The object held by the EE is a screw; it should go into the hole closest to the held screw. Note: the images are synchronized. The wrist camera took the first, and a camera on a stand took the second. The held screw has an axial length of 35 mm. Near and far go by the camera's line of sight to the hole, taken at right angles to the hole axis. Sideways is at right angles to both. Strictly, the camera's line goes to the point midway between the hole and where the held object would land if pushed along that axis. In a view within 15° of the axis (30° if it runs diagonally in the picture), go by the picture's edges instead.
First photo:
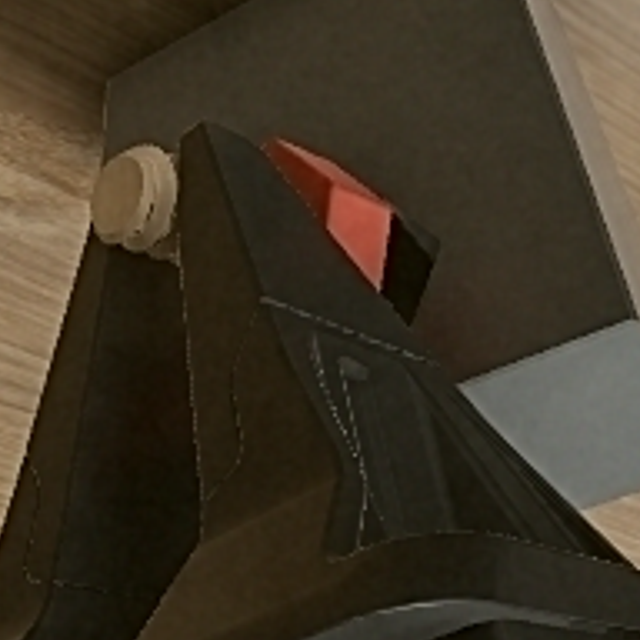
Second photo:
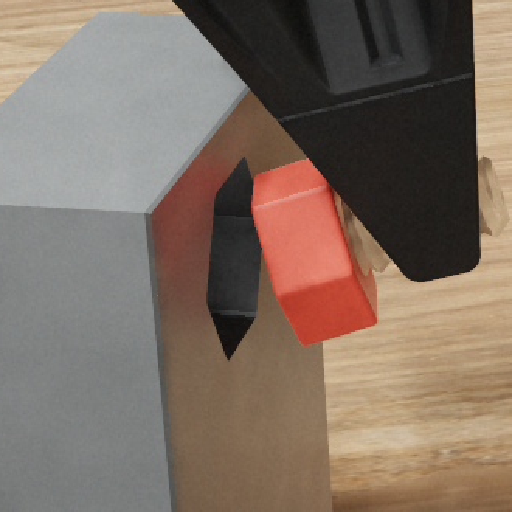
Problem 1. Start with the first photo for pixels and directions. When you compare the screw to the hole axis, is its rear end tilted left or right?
Left
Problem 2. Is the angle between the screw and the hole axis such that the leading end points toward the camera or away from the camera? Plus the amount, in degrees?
Away, 8°
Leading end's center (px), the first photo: [317, 259]
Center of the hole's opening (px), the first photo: [340, 286]
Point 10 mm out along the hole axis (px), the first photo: [304, 245]
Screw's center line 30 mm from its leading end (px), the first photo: [151, 202]
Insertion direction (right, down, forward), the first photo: [0.55, 0.58, 0.60]
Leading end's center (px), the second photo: [277, 260]
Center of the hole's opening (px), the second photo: [236, 258]
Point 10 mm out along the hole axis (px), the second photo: [300, 261]
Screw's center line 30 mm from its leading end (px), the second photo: [467, 202]
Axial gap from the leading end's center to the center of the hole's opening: 6.4 mm
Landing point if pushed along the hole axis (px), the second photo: [236, 258]
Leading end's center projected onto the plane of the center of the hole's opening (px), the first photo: [340, 285]
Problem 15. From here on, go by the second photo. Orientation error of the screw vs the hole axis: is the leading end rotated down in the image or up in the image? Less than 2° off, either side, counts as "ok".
Down
